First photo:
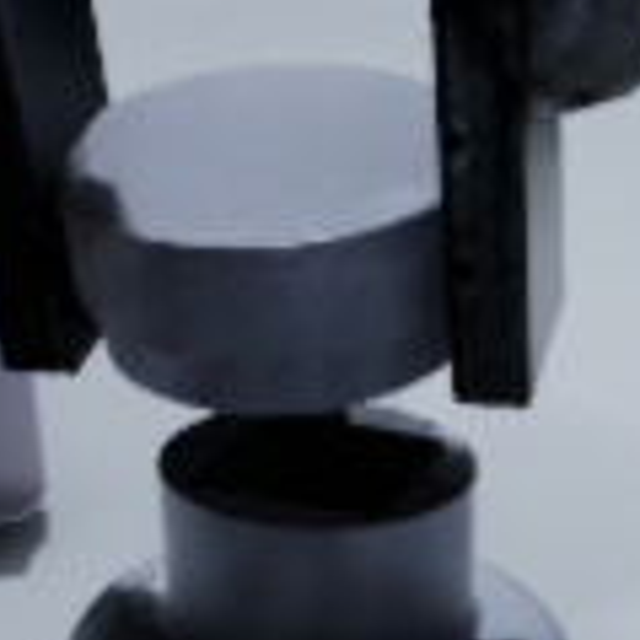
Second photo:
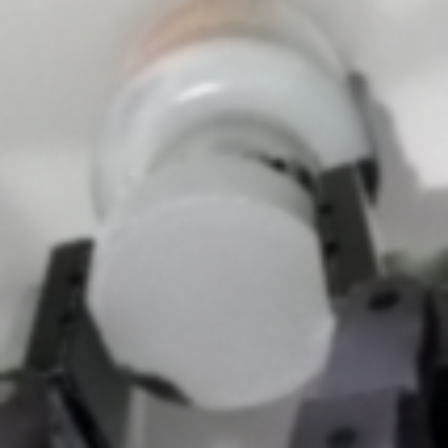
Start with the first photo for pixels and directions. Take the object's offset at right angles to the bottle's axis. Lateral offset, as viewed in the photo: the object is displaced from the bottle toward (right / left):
Left
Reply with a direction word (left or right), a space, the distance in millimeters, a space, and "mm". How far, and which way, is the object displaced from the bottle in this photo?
left 2 mm
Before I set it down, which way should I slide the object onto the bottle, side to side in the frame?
Right
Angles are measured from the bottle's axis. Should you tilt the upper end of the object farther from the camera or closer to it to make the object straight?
farther
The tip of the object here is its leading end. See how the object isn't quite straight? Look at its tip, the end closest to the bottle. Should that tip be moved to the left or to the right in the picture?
Left
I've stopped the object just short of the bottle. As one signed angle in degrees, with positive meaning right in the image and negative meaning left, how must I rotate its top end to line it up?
5°
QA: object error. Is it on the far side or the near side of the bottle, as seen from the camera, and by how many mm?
Far side, 2 mm
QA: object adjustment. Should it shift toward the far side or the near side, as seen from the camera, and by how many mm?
Near side, 2 mm
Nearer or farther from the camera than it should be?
farther
